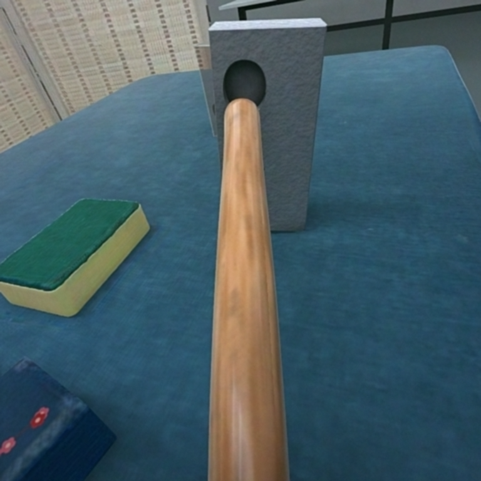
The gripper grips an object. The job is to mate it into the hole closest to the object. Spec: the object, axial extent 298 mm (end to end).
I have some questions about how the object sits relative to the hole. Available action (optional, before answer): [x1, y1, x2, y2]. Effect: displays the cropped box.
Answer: [150, 0, 400, 250]
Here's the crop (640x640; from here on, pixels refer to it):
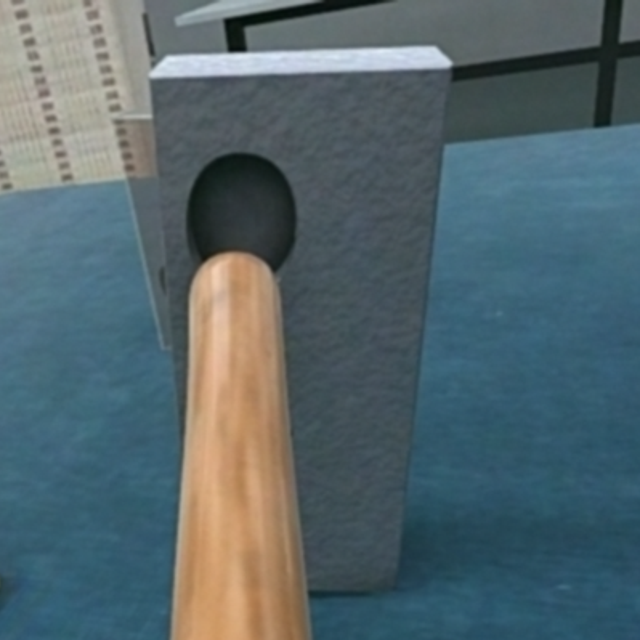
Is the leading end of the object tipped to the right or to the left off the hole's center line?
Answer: left
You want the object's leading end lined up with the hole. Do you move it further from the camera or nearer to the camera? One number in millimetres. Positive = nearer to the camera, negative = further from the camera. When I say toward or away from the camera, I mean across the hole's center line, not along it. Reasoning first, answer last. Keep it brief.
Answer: Leading end at (234, 306), hole at (241, 228)
Gap along the axis ≈ 22.4 mm
Pushed straight in, it lands at (240, 275)
Its miss has a component of 46.0 px further from the camera
Scale that way ≈ 4.24 px/mm
Offset = 46.0 / 4.24 = 10.8 mm
Final answer: 10.8
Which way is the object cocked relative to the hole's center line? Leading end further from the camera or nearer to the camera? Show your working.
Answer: If it were straight, the object would be seen about 20° from end-on
It's seen about 26° from end-on
Its tail end leans 26 - 20 = 6° further from the camera, so its leading end points nearer to the camera
Final answer: nearer
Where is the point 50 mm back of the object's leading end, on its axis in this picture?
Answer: (237, 431)
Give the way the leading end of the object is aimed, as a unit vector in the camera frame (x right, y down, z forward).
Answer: [-0.01, -0.72, 0.69]
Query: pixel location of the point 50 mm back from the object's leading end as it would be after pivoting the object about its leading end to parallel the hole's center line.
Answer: (217, 402)
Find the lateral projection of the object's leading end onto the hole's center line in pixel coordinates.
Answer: (235, 256)
